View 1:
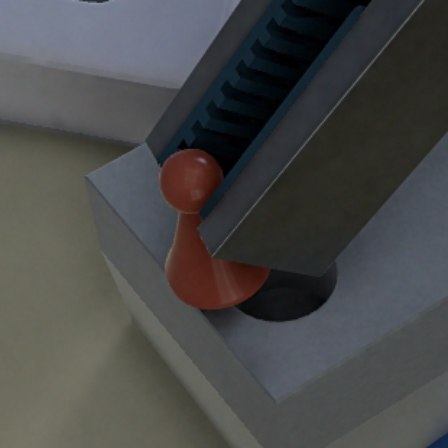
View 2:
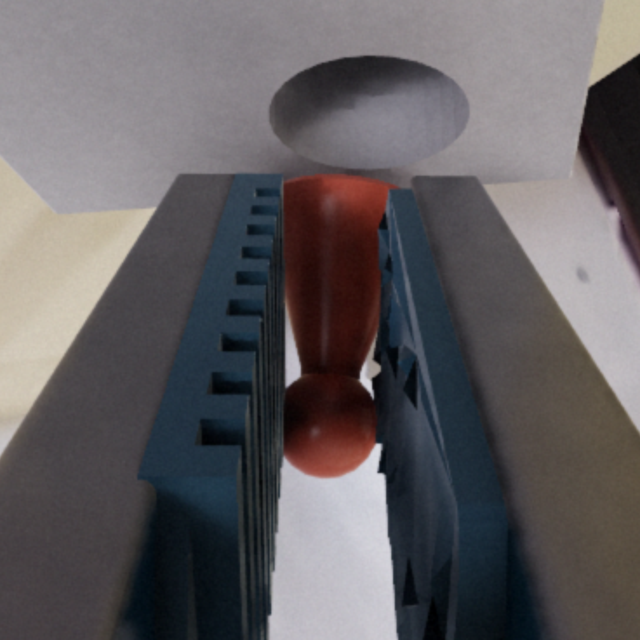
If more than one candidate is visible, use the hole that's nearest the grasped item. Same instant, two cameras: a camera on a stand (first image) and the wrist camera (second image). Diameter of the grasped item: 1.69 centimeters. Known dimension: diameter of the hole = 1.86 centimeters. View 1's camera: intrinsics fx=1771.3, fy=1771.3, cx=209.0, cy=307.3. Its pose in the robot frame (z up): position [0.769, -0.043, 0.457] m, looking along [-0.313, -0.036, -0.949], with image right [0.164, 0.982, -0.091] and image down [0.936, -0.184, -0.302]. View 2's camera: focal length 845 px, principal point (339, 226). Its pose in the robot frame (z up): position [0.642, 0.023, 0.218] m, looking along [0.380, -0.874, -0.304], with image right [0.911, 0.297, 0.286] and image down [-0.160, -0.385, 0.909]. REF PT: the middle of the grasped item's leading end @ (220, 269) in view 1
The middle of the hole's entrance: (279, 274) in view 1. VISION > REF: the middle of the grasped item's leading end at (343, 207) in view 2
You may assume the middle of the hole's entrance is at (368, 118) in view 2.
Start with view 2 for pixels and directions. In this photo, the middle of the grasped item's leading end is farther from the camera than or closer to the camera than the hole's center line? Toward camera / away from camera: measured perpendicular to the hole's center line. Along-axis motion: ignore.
farther

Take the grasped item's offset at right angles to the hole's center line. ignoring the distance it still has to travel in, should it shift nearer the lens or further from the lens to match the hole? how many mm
nearer the lens, 9 mm

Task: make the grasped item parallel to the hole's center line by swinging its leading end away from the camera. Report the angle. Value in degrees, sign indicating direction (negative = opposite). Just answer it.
5.3

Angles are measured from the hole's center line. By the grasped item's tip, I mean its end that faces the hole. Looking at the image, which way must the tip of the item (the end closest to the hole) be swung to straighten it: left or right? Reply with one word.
left

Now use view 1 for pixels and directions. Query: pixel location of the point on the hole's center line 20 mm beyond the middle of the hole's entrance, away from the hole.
(271, 195)

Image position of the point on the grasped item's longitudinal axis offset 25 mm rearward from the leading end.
(186, 165)

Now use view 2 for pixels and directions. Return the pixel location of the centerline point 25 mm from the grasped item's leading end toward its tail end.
(323, 462)

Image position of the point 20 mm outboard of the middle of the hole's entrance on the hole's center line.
(371, 320)

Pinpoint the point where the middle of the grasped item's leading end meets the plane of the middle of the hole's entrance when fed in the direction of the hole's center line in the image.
(343, 168)

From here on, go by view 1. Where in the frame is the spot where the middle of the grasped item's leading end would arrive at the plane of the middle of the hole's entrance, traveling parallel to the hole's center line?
(222, 286)

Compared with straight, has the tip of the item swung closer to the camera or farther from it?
closer

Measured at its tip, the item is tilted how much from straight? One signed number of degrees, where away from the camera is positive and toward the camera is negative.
-2.1°
